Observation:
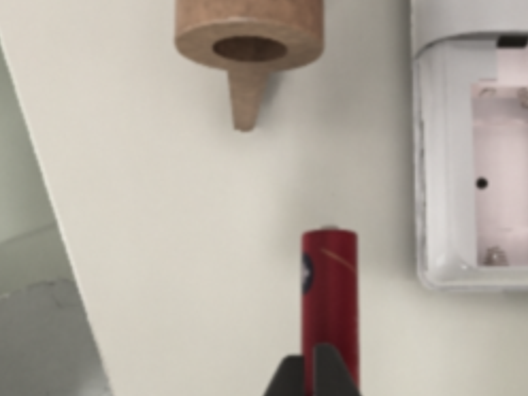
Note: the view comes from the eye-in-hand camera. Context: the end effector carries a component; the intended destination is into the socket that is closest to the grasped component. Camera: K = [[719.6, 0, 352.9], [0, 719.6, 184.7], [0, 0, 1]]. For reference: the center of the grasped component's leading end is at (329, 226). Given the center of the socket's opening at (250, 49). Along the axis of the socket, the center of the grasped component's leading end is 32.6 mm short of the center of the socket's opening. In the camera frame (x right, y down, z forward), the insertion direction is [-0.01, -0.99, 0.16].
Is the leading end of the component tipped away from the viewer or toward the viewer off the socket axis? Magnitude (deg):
1.4° away
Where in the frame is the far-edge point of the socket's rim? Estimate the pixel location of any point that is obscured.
(252, 62)
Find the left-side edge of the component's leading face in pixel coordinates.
(300, 226)
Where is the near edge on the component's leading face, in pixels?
(331, 222)
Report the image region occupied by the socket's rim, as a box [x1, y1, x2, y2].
[212, 35, 287, 62]
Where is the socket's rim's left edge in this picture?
(211, 49)
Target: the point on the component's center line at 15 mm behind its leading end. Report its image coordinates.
(329, 312)
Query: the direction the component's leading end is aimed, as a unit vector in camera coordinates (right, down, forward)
[-0.01, -0.98, 0.18]
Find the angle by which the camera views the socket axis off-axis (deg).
70.2
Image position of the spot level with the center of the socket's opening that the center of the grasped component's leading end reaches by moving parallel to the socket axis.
(327, 49)
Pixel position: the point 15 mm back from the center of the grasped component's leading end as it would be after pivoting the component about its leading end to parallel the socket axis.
(330, 312)
